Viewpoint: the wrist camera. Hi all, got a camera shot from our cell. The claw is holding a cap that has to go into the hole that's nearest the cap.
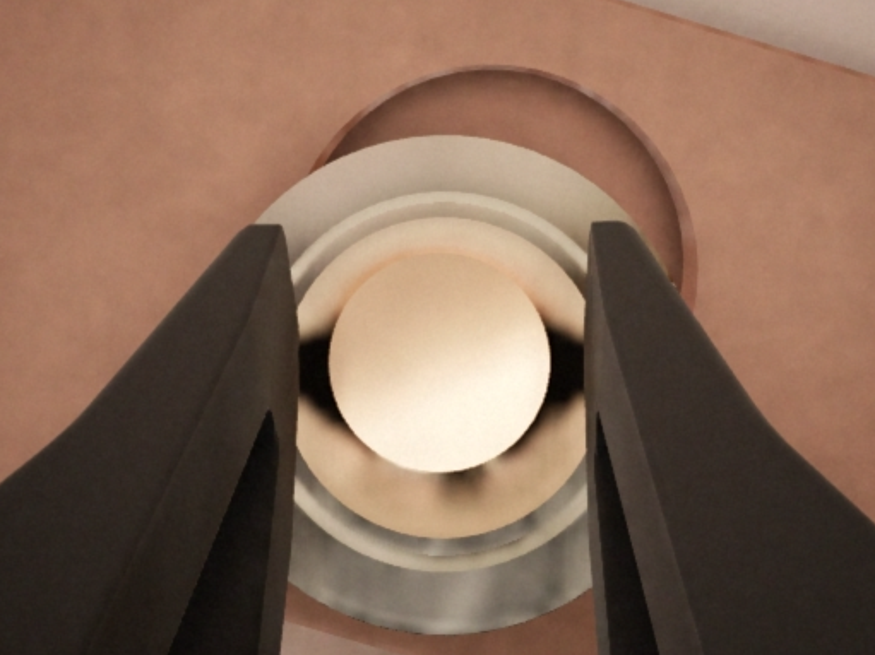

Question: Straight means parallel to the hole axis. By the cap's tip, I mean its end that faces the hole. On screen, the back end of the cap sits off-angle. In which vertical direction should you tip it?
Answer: Down

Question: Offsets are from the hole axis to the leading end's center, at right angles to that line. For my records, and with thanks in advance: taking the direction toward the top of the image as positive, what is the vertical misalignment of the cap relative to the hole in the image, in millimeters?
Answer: -6.9 mm

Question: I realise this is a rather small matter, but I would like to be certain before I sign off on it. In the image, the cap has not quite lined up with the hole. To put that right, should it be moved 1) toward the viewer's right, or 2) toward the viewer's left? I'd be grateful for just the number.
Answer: 1

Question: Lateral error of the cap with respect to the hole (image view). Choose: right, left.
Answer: Left

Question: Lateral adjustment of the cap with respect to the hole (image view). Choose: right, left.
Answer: Right
